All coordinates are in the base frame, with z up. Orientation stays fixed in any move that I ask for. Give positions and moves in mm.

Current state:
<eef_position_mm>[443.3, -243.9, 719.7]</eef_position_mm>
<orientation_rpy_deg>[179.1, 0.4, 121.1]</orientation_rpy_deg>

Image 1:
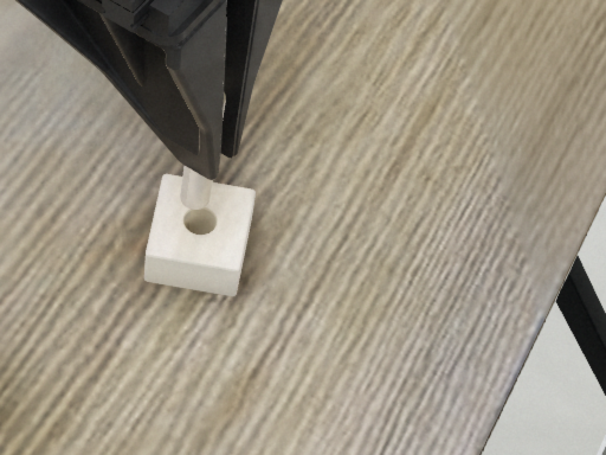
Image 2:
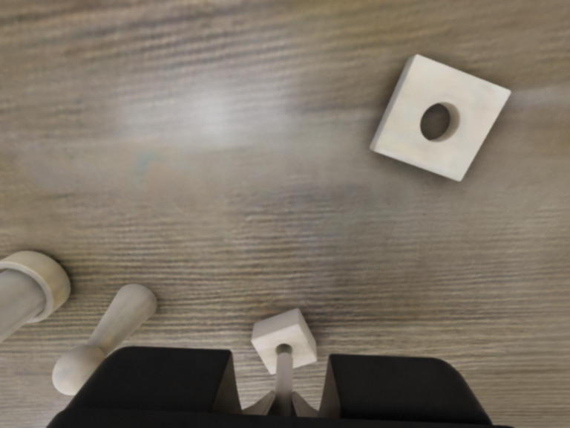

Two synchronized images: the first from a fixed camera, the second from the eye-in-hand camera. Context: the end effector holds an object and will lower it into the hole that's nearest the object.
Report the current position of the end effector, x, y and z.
[443.3, -243.9, 719.7]
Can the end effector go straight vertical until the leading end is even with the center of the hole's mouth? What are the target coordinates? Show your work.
Now at [443.3, -243.9, 719.7]
Move by [0.0, 0.0, -8.0]
x: 443.3 + 0.0 = 443.3
y: -243.9 + 0.0 = -243.9
z: 719.7 - 8.0 = 711.7
So: [443.3, -243.9, 711.7]
